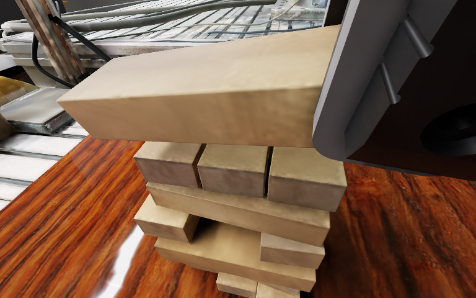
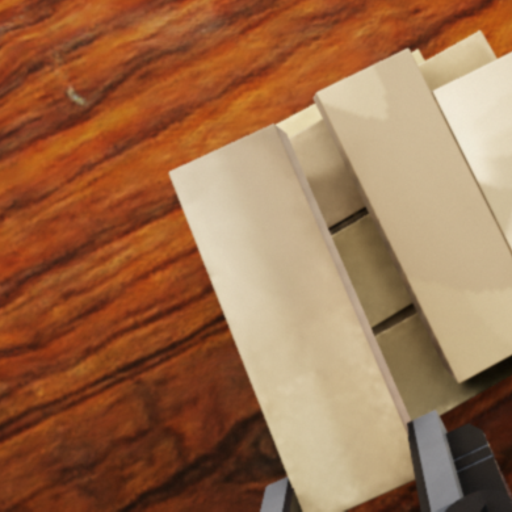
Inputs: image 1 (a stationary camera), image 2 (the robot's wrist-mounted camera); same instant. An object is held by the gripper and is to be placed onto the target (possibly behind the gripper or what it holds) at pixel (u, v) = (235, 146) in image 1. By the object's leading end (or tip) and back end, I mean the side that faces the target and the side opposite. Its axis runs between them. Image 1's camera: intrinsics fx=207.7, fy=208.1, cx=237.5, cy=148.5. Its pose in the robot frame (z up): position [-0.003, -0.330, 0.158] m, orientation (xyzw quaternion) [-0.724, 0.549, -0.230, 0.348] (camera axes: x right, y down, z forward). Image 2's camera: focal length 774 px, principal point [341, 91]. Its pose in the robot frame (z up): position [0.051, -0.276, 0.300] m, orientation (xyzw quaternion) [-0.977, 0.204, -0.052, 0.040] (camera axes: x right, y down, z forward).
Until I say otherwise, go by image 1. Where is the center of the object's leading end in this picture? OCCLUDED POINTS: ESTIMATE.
[211, 113]

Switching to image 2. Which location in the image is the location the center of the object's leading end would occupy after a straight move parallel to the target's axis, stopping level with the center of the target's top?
[298, 293]

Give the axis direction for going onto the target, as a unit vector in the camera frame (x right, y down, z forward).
[-0.09, 0.10, 0.99]

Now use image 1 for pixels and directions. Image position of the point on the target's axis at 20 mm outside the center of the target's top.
[232, 99]

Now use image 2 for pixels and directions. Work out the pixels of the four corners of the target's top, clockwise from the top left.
[276, 258], [370, 215], [412, 310], [318, 355]

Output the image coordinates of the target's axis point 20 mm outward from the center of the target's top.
[352, 298]

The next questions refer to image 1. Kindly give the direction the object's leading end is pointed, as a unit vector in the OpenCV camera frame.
[0.23, 0.67, 0.70]

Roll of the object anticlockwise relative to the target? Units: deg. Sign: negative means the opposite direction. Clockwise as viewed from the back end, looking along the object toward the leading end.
0

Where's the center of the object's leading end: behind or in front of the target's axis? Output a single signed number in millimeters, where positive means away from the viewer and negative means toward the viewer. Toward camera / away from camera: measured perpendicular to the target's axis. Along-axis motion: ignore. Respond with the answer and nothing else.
-9

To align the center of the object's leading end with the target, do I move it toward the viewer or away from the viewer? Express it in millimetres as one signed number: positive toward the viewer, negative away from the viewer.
-9

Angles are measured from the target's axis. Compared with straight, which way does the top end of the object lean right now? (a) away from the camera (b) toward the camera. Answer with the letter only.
b

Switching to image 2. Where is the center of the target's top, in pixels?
[344, 284]

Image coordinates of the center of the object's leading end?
[301, 308]

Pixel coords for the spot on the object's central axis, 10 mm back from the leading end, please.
[294, 313]

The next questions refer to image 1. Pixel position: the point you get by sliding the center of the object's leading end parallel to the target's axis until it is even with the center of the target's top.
[219, 164]

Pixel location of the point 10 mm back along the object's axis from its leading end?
[199, 82]

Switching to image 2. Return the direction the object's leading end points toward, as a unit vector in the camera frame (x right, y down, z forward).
[0.10, 0.18, 0.98]
